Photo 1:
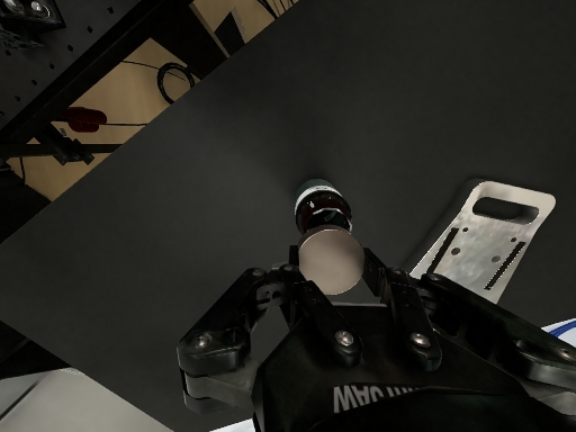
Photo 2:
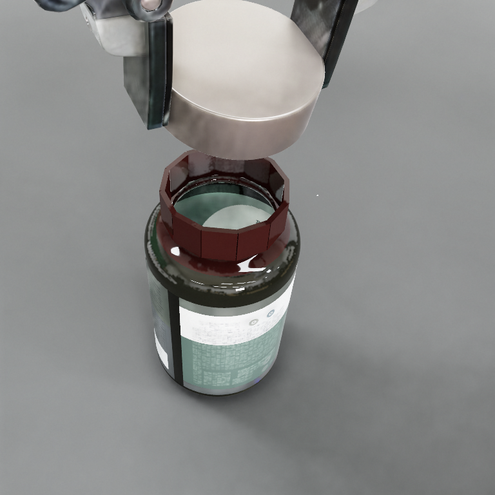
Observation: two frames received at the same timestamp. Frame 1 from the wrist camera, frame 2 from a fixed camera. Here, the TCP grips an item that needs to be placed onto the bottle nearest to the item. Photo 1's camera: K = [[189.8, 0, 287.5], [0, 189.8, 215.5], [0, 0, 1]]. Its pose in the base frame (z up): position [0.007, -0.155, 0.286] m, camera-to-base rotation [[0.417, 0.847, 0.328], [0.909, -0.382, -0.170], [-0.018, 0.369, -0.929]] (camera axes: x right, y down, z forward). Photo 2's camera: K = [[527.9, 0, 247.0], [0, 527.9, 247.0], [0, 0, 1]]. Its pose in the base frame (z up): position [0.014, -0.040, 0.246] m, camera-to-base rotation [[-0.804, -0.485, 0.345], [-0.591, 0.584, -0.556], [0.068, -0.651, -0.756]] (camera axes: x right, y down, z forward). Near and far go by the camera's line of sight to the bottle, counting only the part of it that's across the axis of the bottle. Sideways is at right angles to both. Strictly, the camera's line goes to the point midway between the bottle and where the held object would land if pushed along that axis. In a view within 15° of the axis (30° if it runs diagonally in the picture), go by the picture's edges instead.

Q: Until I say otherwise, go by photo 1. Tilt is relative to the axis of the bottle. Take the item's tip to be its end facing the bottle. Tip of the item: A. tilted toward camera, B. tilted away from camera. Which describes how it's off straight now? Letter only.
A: B
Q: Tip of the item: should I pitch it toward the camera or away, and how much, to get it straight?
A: Toward, 10.7°
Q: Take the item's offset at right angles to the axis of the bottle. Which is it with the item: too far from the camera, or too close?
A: Too far from the camera, 6 mm.
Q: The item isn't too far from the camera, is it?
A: Yes, it is.
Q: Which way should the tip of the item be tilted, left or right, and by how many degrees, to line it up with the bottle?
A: Right, 3.9 degrees
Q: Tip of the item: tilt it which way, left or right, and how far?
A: 3.9° to the right
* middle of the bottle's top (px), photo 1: [327, 230]
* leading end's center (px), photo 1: [326, 254]
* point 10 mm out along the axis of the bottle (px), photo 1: [329, 234]
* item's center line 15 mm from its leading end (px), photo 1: [329, 261]
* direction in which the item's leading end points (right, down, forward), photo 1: [0.02, -0.18, 0.98]
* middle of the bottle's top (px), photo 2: [225, 185]
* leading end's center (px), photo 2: [231, 97]
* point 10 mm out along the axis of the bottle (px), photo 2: [226, 164]
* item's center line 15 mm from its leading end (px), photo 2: [238, 61]
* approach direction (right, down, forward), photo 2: [-0.07, 0.65, 0.76]
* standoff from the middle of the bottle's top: 30 mm
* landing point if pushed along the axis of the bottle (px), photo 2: [228, 166]
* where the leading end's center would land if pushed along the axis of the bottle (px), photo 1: [321, 238]
